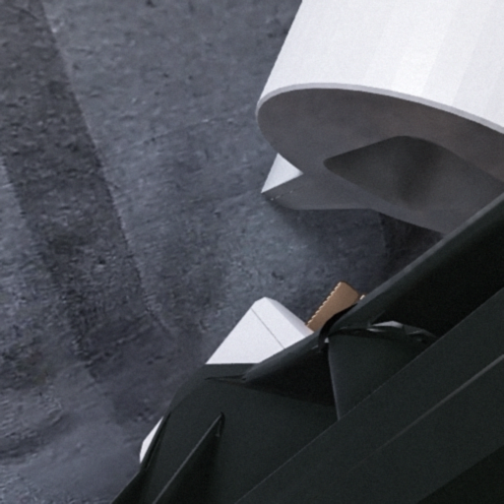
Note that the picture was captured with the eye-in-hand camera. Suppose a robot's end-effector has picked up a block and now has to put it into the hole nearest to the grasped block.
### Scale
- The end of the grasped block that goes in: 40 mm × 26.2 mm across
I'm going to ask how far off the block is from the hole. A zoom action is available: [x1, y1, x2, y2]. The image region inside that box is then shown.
[214, 90, 504, 380]
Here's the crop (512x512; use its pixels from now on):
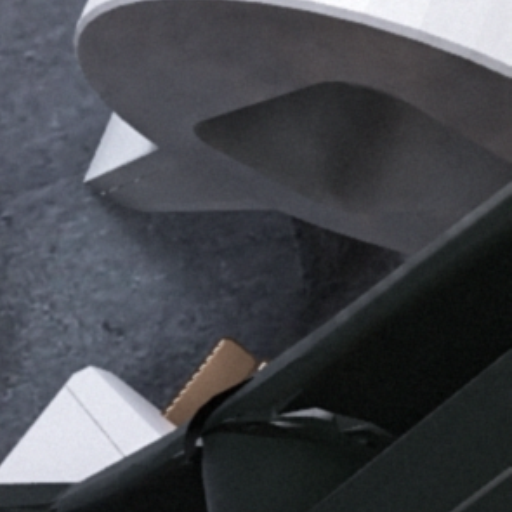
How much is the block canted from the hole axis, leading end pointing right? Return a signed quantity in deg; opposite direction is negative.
16.3
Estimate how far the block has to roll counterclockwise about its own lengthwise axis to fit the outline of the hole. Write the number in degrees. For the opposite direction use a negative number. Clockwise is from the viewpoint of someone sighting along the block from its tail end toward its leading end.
0.4
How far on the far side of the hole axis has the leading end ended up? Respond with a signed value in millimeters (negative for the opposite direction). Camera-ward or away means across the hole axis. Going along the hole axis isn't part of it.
5.7
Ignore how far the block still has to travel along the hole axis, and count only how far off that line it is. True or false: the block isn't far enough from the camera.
False
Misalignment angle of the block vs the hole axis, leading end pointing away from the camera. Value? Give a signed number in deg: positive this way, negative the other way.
-1.1
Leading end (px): [262, 357]
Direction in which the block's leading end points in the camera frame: [0.63, -0.78, 0.01]
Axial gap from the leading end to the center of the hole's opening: 26.0 mm
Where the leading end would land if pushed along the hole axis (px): [337, 171]
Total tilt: 16.3 degrees
